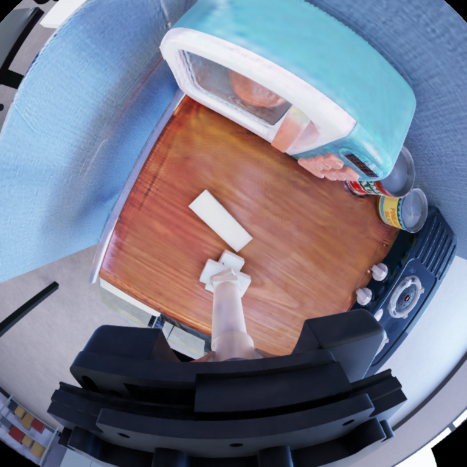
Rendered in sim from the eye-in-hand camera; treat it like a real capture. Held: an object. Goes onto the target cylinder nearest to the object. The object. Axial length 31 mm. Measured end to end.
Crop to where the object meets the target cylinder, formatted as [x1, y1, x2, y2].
[180, 300, 280, 400]
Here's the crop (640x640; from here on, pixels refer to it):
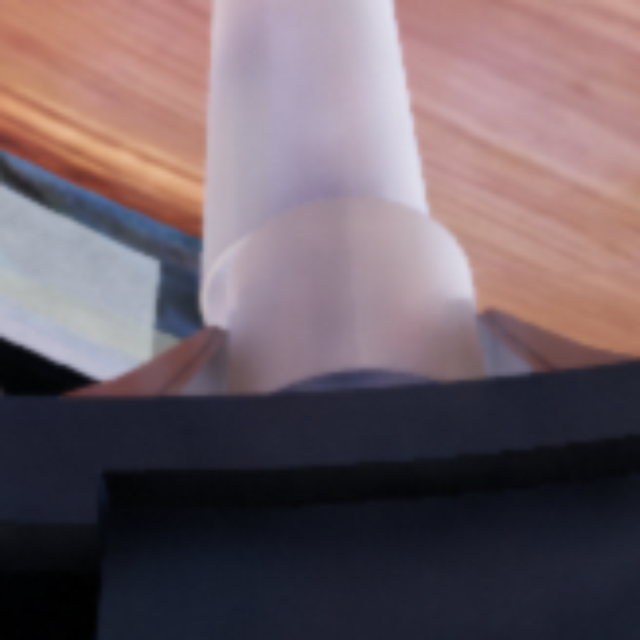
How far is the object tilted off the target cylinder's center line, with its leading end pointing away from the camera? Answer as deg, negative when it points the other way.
4
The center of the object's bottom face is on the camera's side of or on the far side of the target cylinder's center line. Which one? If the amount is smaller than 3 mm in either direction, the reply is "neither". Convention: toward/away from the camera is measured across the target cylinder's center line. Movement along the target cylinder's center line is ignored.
camera's side
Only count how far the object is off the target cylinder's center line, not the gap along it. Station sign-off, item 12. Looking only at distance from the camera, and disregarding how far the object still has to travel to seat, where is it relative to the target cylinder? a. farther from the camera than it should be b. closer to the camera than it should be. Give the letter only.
b
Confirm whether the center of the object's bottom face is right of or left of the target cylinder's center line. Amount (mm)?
3.5 mm right
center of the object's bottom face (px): (349, 285)
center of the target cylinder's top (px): (321, 308)
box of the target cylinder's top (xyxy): [201, 221, 441, 385]
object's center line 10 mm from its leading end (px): (352, 338)
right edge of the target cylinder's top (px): (442, 301)
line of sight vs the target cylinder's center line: 45°
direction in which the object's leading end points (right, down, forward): [-0.03, -0.18, 0.98]
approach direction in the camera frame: [-0.04, -0.25, 0.97]
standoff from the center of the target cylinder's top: 1.9 mm
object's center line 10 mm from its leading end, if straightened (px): (352, 342)
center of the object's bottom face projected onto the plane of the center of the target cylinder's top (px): (348, 275)
